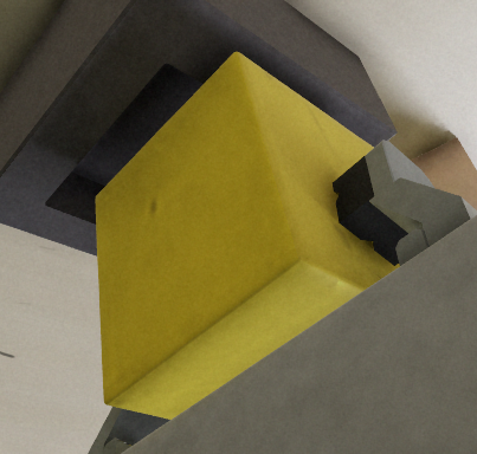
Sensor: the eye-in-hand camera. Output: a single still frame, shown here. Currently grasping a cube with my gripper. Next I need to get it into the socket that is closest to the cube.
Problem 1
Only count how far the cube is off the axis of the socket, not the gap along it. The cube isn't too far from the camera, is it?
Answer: No, it isn't.
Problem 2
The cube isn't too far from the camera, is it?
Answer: No, it isn't.
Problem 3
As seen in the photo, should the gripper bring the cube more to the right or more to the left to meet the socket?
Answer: It should bring it more to the left.
